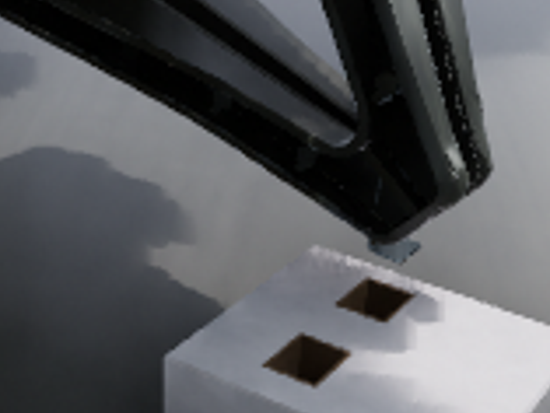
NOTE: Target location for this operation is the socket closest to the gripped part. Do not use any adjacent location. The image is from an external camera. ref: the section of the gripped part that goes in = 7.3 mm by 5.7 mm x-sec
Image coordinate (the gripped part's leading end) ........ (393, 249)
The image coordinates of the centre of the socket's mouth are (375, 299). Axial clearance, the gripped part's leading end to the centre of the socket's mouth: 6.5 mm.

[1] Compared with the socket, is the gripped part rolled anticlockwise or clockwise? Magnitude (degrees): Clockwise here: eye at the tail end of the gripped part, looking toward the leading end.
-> Hard to tell from this view: somewhere between 4° clockwise and 27° anticlockwise. I'd look again from closer, or from another side.

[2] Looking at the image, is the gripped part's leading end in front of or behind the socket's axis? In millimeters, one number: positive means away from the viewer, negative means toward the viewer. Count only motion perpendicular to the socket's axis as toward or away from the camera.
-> 3.1

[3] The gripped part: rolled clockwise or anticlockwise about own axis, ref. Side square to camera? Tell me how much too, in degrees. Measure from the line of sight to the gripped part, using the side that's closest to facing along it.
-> Can't tell exactly from this view: probably between 39° clockwise and 8° clockwise. A closer look or another angle would help.

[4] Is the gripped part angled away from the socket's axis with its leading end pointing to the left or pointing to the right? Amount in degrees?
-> left, 5°

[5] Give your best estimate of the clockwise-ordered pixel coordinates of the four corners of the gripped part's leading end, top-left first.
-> (365, 250), (386, 234), (421, 247), (400, 265)

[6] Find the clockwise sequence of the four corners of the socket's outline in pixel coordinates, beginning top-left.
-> (339, 304), (368, 279), (411, 295), (384, 320)
